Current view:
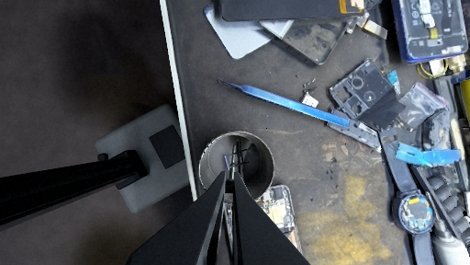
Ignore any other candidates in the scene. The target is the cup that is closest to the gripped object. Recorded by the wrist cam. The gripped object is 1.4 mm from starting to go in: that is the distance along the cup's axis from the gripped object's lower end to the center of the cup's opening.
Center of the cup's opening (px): (237, 168)
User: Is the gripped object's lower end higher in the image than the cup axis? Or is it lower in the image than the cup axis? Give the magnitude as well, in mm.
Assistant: 12 mm lower
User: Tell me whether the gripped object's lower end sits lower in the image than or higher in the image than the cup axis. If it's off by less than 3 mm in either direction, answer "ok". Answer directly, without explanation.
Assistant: Lower
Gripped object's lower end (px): (229, 184)
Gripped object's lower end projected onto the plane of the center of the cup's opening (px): (229, 184)
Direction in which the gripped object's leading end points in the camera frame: [-0.05, 0.02, 1.00]
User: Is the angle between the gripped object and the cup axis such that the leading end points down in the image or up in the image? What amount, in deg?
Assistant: Hard to tell from this view: probably between 20° up and 16° down. I'd look again from closer, or from another side.
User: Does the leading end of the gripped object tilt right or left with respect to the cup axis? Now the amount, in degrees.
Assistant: Unclear from this view: somewhere between 11° left and 26° right. I'd look again from closer, or from another side.
